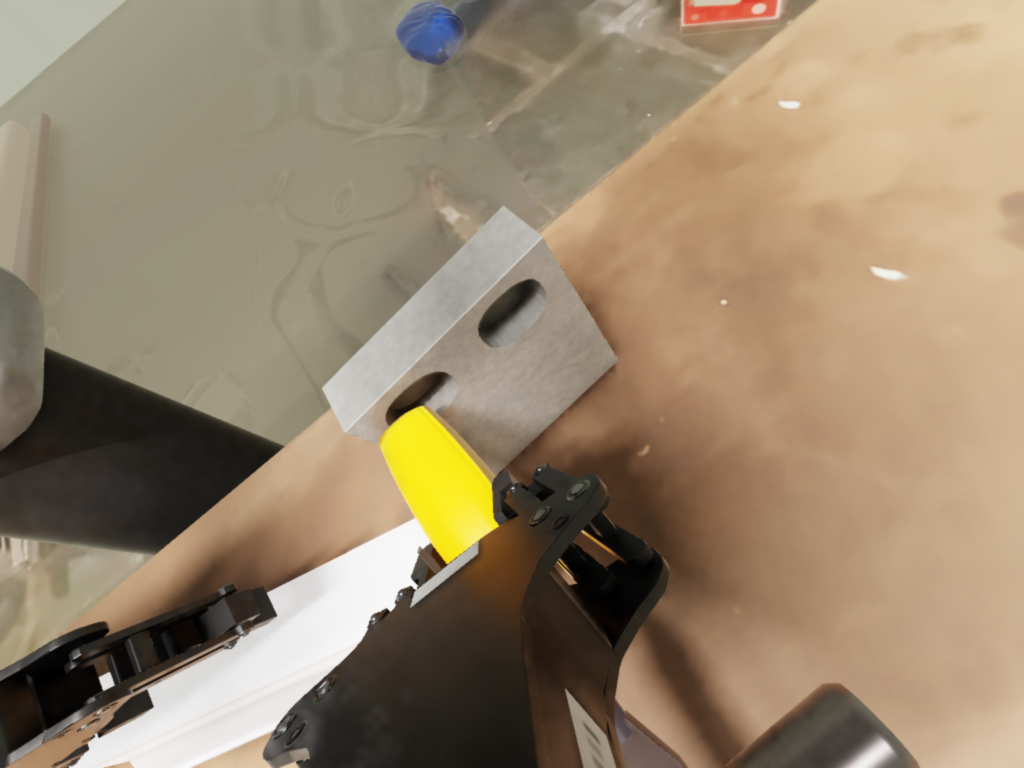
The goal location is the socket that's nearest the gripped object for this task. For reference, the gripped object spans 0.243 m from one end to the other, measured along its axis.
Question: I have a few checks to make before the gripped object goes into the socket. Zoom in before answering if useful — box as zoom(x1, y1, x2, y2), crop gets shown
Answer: zoom(270, 340, 510, 580)
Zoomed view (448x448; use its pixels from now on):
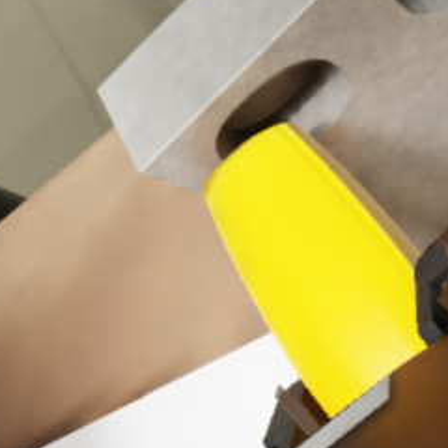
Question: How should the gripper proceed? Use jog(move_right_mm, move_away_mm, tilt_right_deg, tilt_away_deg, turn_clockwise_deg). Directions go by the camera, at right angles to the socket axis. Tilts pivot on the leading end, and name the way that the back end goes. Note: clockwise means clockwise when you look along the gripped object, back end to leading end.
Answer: jog(11.0, 0.0, -3, -13, 0)
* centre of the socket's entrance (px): [285, 117]
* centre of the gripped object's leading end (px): [247, 152]
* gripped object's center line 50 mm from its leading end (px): [381, 341]
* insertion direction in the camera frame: [-0.54, -0.63, 0.56]
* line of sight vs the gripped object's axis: 65°
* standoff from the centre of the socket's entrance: 2.6 mm
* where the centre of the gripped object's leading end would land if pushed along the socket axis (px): [242, 144]
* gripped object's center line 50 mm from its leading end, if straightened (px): [359, 336]
